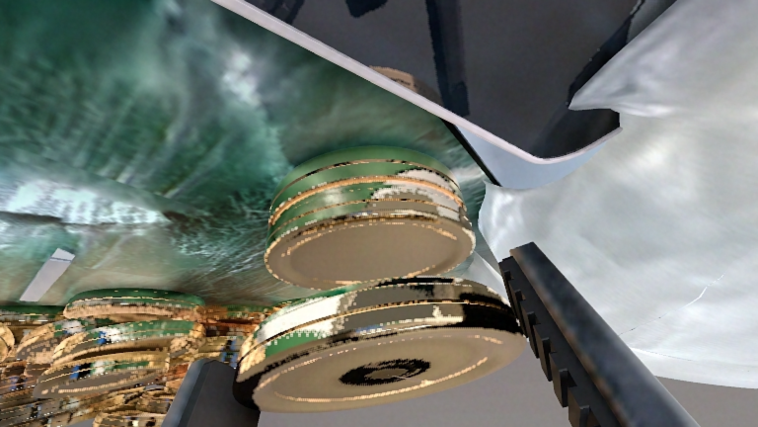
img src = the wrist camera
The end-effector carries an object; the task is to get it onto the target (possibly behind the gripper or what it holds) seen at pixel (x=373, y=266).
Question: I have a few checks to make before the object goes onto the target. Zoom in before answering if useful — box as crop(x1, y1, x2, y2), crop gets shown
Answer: crop(210, 0, 620, 410)
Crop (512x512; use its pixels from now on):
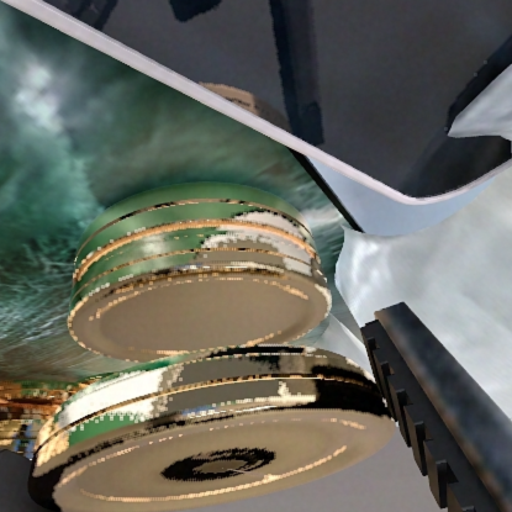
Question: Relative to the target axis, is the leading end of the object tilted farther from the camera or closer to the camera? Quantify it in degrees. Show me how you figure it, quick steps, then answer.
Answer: If it were straight, the object would be seen about 86° from end-on
It's seen about 73° from end-on
Its back end leans 86 - 73 = 13° closer to the camera, so its leading end points farther from the camera
Answer: farther, 13 deg
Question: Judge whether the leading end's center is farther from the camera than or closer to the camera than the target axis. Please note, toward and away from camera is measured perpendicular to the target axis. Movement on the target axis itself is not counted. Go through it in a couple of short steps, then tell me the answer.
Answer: Leading end at (213, 424), target at (203, 332)
Gap along the axis ≈ 24.9 mm
Pushed straight on, it lands at (204, 323)
Its miss has a component of 9.1 px closer to the camera
Scale that way ≈ 1.19 px/mm
Offset = 9.1 / 1.19 = 7.6 mm
Answer: closer
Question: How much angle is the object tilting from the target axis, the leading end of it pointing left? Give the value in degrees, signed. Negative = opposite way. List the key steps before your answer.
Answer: Leading end at (213, 424)
10 mm back along its center line: (220, 473)
If it were straight, that would be at (218, 474)
The difference has a component of 2.5 px right
At about 4.63 px/mm, that's 2.5 / 4.63 = 0.5 mm
Its back end leans asin(0.5 / 10) = 3° that way, so its leading end points left
Answer: 3
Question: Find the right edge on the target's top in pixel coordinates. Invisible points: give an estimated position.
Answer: (327, 319)
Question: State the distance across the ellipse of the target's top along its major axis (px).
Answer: 267 px
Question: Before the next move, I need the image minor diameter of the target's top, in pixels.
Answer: 91 px
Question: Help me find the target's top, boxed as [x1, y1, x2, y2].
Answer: [67, 270, 333, 364]
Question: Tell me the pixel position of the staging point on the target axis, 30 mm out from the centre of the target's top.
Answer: (214, 449)
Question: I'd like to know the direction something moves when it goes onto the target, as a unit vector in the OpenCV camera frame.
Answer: [-0.10, -0.86, 0.50]
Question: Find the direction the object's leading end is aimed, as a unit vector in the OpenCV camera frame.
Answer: [-0.15, -0.72, 0.68]
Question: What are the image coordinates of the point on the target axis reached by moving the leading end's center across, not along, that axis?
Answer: (212, 426)
